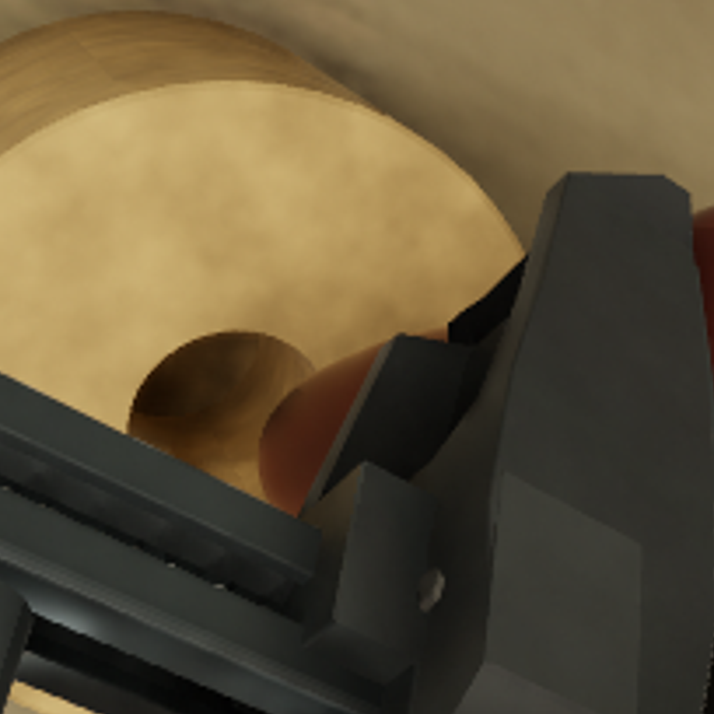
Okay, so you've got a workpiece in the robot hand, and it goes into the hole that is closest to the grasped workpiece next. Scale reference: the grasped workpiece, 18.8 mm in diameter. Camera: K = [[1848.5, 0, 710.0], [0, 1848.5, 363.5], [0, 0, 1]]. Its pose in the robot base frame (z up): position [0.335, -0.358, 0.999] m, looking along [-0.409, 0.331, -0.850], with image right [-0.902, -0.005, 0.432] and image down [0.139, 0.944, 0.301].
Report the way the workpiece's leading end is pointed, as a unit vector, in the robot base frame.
[0.31, 0.45, -0.84]

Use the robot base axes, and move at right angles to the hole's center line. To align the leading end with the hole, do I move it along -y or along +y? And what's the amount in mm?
-y, 3.1 mm

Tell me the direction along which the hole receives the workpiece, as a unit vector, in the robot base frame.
[0.00, 0.00, -1.00]

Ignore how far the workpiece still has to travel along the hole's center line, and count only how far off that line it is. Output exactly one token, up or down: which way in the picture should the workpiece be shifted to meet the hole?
up

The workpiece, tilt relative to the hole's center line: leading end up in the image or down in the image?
down

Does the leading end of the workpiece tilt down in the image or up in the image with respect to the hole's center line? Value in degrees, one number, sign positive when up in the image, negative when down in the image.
-26.3

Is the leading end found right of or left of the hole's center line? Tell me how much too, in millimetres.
right, 8.1 mm

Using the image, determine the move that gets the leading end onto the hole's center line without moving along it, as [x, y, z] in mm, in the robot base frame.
[8.1, -3.1, 0.0]

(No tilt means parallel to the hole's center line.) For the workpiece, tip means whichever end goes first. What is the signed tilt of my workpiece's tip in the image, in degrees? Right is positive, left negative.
-17.9°

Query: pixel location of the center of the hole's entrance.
(232, 428)

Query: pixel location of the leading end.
(330, 466)

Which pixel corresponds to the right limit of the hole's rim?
(332, 412)

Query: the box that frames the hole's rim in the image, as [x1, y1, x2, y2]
[126, 331, 332, 522]

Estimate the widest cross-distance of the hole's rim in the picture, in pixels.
210 px

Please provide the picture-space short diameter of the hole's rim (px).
187 px

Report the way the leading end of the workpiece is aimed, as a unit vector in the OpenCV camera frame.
[-0.64, 0.21, 0.74]

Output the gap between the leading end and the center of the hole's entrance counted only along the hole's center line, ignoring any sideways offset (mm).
6.4 mm

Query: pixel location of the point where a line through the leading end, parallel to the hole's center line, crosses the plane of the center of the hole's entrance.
(314, 444)
